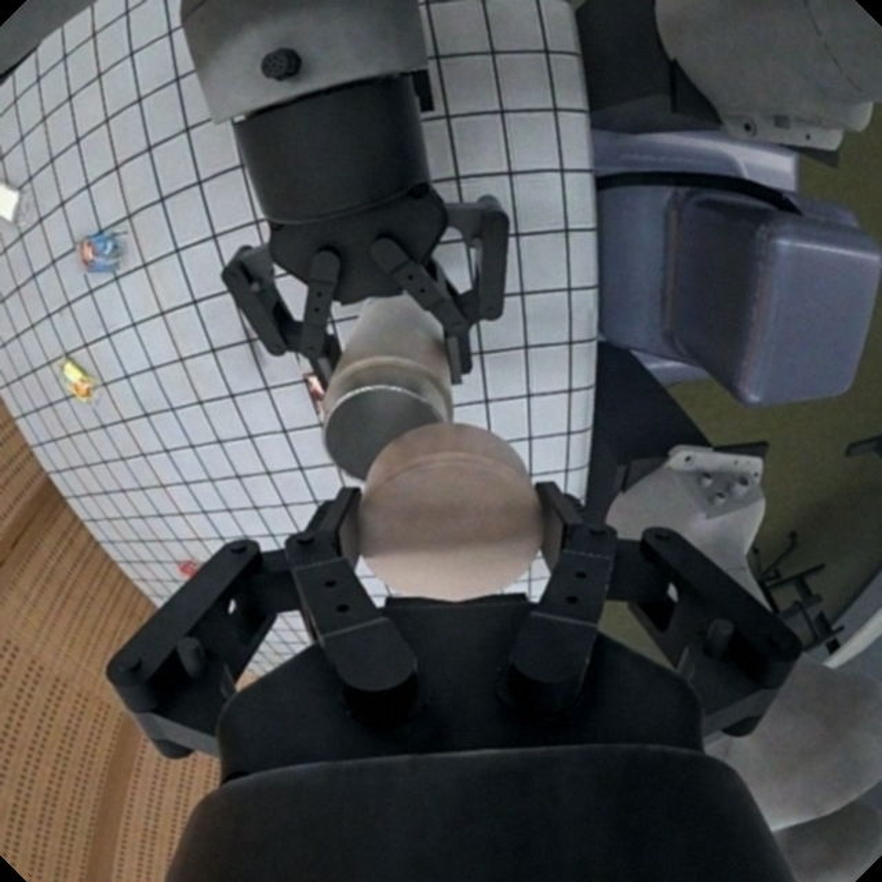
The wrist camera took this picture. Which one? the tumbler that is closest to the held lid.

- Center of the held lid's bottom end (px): (448, 499)
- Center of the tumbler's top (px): (384, 441)
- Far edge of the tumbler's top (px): (385, 489)
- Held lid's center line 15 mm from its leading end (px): (449, 522)
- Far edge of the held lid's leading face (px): (442, 561)
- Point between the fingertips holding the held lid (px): (448, 509)
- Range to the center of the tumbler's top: 18.4 cm
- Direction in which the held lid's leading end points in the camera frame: [-0.01, -0.42, 0.91]
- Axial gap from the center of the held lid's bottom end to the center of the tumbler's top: 33.1 mm

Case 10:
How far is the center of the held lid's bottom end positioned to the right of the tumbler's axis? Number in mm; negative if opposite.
27.1

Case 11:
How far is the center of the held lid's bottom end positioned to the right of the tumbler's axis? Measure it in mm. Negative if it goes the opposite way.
27.1

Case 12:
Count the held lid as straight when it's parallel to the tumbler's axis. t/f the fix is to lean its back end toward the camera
false

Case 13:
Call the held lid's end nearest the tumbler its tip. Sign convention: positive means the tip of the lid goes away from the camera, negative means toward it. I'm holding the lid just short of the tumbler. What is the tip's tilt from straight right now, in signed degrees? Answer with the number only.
11
